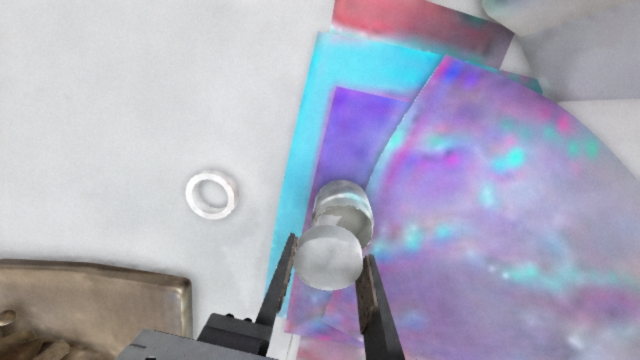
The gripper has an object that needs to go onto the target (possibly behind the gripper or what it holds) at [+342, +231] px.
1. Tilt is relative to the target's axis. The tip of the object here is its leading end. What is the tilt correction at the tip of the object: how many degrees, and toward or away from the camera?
8° away from the camera

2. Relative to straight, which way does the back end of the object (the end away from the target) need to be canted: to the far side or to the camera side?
Camera side

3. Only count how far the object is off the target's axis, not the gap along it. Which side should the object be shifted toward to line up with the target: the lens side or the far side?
the lens side

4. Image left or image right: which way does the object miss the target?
Image left
